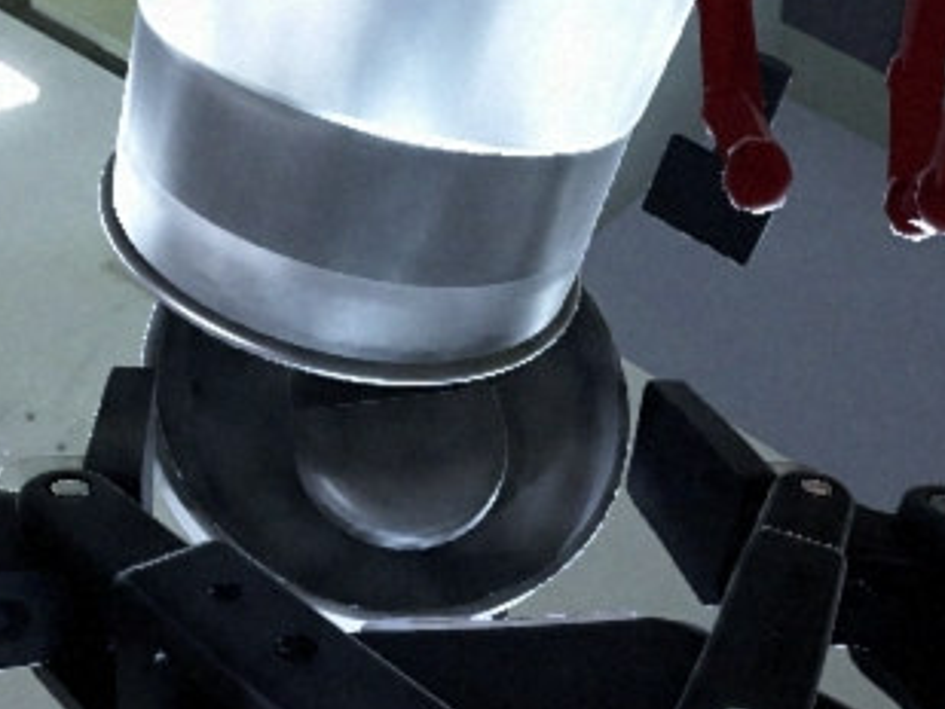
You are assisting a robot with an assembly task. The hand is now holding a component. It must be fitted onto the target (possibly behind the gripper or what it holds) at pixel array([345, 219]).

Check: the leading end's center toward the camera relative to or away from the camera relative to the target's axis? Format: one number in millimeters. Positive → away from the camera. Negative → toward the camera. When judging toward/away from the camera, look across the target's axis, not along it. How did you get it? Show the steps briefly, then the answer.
Leading end at (398,373), target at (345,219)
Gap along the axis ≈ 19.2 mm
Pushed straight on, it lands at (429,283)
Its miss has a component of 37.0 px toward the camera
Scale that way ≈ 3.24 px/mm
Offset = 37.0 / 3.24 = 11.4 mm
So: -11.4
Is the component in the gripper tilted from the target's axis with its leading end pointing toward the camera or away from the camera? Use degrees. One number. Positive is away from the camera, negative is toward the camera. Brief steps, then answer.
Leading end at (398,373)
20 mm back along its center line: (375,420)
If it were straight, that would be at (369,453)
The difference has a component of 27.1 px away from the camera
At about 3.65 px/mm, that's 27.1 / 3.65 = 7.4 mm
Its rear end leans asin(7.4 / 20) = 22° that way, so its leading end points toward the camera
So: -22
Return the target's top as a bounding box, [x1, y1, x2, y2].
[99, 104, 576, 388]
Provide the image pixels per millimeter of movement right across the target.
5.9
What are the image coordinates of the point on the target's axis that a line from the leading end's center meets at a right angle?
(321,308)
